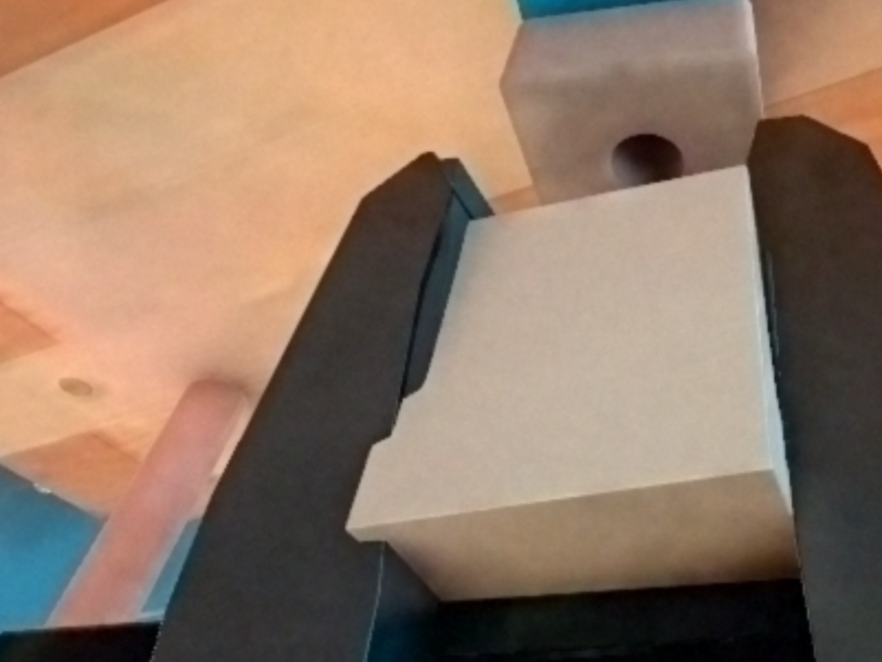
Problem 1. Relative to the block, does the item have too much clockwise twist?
No.

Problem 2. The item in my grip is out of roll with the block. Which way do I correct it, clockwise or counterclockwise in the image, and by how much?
Clockwise, by 7°.

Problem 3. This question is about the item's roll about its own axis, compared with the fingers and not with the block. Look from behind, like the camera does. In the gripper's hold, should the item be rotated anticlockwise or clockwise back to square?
It should be rotated clockwise by 6 degrees.

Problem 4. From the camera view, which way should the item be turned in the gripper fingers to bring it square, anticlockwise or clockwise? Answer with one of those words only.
clockwise

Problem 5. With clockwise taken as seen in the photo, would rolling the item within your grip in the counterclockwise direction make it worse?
Yes
